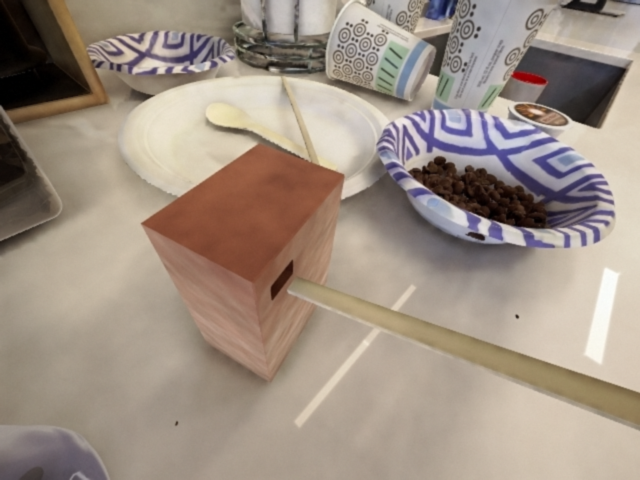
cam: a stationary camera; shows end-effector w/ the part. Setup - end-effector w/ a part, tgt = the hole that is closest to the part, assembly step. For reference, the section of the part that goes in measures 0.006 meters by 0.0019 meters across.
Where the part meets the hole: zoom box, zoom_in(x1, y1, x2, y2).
zoom_in(240, 220, 360, 340)
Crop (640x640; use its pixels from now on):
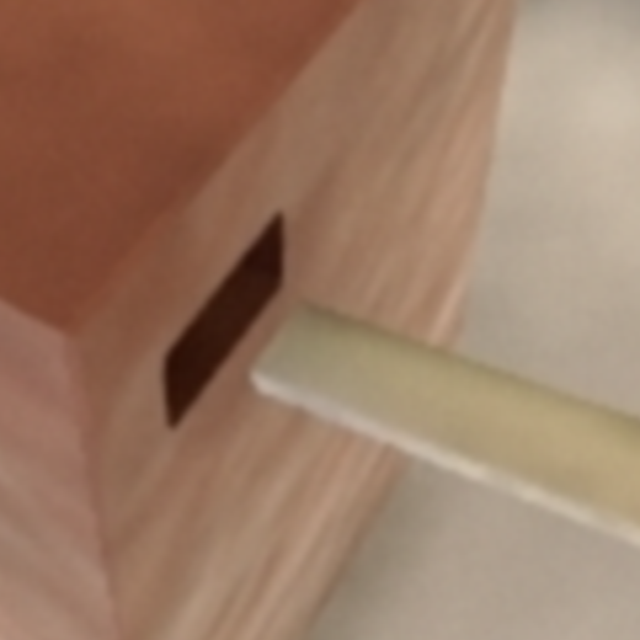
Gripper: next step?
Swing the part's rear end 8 deg toward the bottom of the picture and 19 deg to the far side, pivoting on its leading end. Roll it 6 deg clockwise, as seen from its rear end. Then push it straight in.
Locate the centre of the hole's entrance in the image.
(226, 318)
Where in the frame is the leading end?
(279, 344)
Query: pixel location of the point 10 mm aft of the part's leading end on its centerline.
(434, 393)
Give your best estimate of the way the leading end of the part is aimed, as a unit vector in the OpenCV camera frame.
[-0.83, -0.16, 0.53]
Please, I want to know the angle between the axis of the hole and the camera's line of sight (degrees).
71 deg
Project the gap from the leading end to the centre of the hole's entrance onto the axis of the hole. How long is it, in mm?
3 mm
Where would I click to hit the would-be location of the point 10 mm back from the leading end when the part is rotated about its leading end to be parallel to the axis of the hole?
(443, 428)
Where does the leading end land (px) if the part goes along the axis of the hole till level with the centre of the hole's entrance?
(230, 319)
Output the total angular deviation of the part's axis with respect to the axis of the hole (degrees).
20 deg
